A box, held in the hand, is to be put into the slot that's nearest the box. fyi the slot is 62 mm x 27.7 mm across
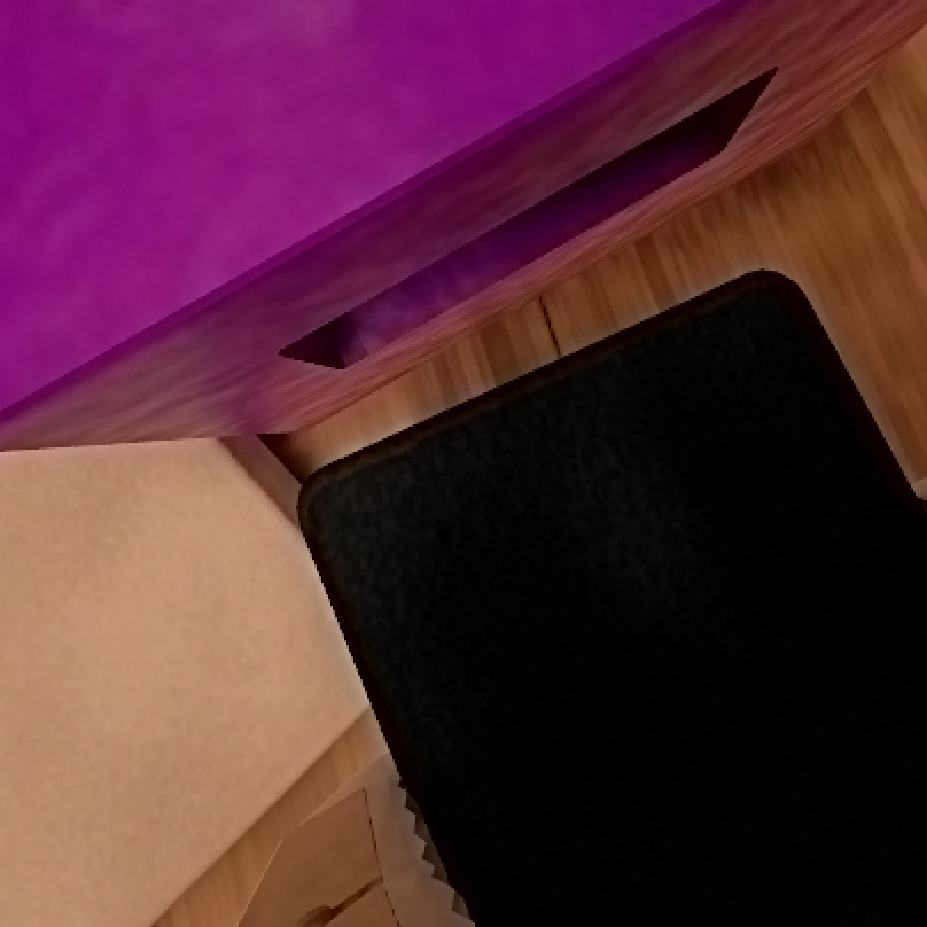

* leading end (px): [529, 371]
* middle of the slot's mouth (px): [531, 238]
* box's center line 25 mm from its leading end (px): [619, 564]
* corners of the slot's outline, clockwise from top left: [272, 354], [783, 62], [721, 153], [343, 370]
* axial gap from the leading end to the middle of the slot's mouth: 14 mm
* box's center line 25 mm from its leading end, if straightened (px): [636, 558]
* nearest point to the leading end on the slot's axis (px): [589, 334]
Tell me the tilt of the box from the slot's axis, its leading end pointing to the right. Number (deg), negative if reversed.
+5
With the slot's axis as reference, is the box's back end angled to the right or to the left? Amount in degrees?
5 degrees left
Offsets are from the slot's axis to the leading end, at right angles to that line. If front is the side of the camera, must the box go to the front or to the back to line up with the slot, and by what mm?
To the front, 4 mm.
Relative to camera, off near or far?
Far
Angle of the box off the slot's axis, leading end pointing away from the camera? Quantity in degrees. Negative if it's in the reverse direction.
-2
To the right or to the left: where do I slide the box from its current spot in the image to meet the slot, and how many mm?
To the right, 9 mm
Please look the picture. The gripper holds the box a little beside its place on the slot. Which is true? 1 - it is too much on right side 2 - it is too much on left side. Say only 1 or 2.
2
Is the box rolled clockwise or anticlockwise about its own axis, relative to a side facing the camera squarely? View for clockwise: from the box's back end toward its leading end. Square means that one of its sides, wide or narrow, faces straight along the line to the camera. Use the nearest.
clockwise
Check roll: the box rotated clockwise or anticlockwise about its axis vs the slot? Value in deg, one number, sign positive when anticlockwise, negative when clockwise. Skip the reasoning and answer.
-6
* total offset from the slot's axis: 9 mm
